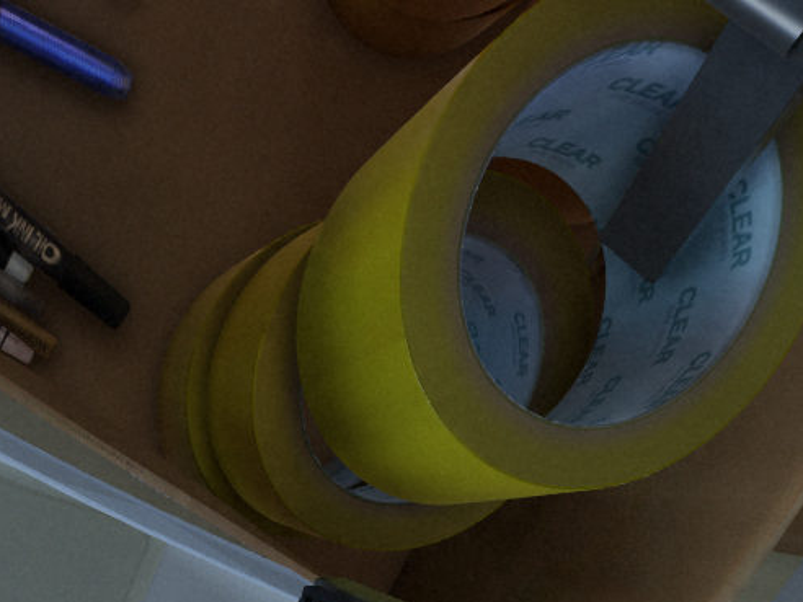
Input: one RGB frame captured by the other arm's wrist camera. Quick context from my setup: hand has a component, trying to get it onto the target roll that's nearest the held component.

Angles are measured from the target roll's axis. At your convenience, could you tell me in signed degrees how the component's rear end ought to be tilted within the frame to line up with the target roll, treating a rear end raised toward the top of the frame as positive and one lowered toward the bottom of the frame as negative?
-8°

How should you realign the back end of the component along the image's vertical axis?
Tilt it down

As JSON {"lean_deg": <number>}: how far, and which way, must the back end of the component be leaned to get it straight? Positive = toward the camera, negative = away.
{"lean_deg": 4}

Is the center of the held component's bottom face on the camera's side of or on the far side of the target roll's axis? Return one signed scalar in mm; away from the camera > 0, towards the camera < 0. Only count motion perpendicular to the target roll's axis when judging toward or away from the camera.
8.7
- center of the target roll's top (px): (420, 377)
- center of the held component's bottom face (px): (467, 317)
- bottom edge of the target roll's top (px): (408, 550)
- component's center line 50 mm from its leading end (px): (588, 261)
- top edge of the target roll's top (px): (436, 167)
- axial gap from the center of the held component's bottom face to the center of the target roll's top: 10.5 mm
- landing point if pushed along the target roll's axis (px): (450, 321)
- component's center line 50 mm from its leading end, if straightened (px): (573, 294)
